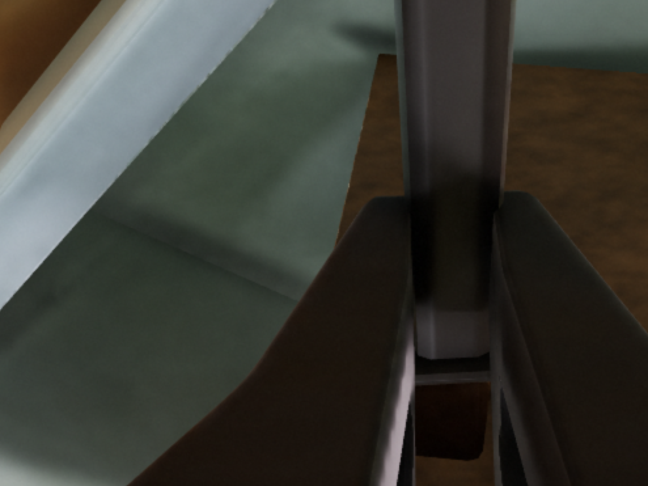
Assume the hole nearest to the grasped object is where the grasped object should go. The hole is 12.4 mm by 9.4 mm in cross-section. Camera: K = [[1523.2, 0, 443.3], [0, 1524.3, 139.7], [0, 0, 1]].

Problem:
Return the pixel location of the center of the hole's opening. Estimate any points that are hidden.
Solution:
x=416, y=410

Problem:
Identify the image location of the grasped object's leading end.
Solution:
x=435, y=345

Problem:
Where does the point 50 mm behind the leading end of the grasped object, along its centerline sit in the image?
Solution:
x=428, y=17

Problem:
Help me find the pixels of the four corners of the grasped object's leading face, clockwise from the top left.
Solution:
x=370, y=306, x=494, y=299, x=501, y=385, x=373, y=392

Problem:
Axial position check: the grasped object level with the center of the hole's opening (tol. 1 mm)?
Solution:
No

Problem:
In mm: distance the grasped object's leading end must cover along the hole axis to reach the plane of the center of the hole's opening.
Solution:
4.6 mm

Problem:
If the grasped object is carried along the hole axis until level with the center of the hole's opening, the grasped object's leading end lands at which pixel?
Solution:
x=435, y=377

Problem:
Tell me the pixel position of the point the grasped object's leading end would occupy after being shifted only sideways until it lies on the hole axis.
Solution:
x=415, y=378

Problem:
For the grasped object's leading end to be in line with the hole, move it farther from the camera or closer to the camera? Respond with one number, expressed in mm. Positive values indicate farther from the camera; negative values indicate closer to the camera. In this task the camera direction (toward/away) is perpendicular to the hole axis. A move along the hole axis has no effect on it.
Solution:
-3.5

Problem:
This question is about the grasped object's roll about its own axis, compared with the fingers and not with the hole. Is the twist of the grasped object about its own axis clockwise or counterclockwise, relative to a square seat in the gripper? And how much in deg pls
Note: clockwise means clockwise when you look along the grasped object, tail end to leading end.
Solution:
Counterclockwise, 2.1°

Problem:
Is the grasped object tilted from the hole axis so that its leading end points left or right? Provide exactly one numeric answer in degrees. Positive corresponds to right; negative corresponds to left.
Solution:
0.3

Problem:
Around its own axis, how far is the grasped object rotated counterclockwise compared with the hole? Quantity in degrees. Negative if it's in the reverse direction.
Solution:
10.0

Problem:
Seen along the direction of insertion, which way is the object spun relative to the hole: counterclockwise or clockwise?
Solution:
It's spun counterclockwise.

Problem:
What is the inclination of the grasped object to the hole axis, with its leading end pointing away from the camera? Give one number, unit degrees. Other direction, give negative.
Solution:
15.7

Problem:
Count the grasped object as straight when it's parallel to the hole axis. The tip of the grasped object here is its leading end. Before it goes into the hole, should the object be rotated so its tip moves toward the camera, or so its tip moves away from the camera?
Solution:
It should be rotated so its tip moves toward the camera.

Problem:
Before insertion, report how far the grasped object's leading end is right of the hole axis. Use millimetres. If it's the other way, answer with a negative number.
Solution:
1.8

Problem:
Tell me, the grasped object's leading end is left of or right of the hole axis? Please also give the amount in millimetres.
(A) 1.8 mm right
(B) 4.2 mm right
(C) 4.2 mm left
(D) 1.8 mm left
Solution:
A

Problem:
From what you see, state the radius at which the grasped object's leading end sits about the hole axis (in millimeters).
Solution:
3.9 mm
